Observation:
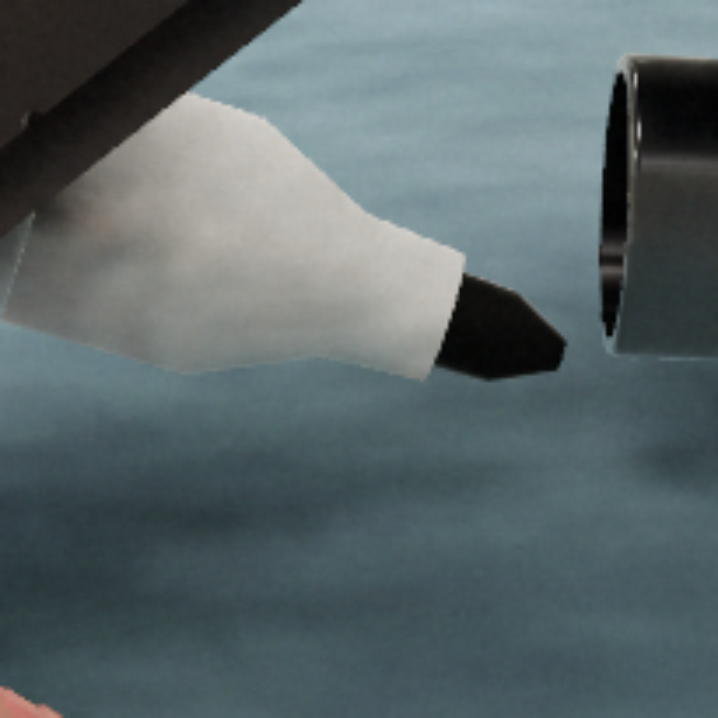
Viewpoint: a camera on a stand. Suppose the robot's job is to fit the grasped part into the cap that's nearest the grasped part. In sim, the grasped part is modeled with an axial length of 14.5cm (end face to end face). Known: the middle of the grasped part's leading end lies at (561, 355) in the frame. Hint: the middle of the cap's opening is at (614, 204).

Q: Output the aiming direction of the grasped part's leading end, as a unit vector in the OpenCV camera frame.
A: [0.94, 0.30, 0.14]

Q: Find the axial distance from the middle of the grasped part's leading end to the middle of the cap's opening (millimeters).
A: 3

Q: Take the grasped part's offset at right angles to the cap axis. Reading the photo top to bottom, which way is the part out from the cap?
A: Toward the bottom

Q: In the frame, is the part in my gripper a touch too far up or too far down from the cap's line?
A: down

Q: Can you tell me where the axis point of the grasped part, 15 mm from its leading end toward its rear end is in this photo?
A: (264, 259)

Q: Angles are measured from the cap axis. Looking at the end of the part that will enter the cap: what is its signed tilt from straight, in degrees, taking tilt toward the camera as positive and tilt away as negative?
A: -3°

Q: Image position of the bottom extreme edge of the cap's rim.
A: (609, 339)

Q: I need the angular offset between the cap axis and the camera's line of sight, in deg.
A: 84

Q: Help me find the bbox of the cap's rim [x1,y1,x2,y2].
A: [600, 71, 630, 338]

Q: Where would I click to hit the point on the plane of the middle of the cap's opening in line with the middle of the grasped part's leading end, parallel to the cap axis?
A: (612, 357)

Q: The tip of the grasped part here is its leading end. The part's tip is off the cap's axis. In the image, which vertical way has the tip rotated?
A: Down

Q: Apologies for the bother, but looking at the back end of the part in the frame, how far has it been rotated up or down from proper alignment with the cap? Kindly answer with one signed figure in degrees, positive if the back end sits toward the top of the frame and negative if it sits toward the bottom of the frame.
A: +15°

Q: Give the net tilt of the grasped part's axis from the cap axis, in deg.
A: 16
